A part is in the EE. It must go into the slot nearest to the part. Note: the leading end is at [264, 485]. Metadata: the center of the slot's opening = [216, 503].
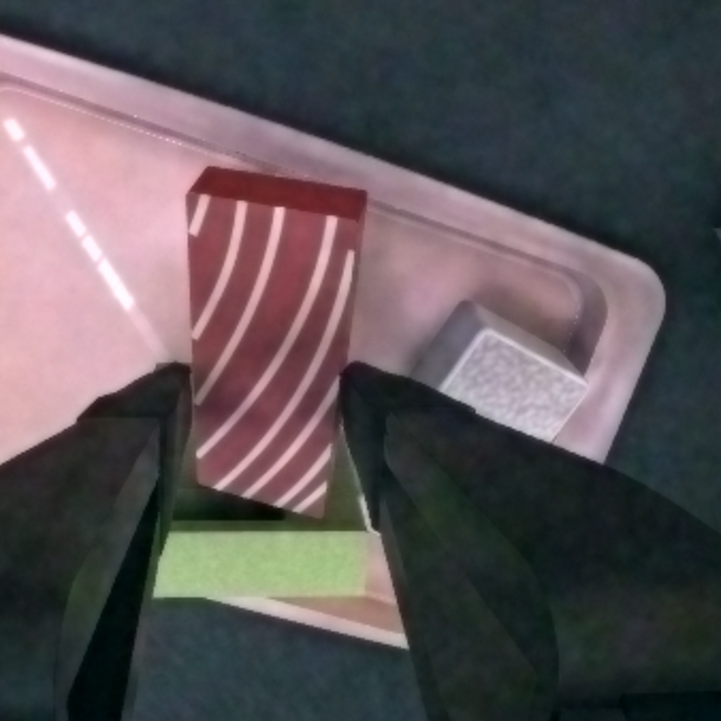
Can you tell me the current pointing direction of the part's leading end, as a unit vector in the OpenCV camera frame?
[-0.02, 0.82, 0.57]
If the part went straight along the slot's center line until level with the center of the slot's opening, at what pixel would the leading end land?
[264, 497]
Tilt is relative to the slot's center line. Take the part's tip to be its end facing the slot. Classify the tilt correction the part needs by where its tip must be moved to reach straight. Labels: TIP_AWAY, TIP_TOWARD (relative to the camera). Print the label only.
TIP_TOWARD
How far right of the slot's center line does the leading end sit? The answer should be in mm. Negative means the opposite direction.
10.3
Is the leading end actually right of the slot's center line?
yes
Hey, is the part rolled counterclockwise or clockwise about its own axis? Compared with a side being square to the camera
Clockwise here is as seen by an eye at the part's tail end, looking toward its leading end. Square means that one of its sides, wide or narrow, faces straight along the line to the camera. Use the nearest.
clockwise
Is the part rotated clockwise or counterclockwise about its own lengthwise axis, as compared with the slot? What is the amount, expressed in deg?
clockwise, 17 degrees
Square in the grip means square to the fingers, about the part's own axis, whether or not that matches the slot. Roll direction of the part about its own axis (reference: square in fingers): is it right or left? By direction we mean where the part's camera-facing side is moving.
left
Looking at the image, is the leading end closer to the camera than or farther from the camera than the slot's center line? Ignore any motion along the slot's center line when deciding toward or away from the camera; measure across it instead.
farther
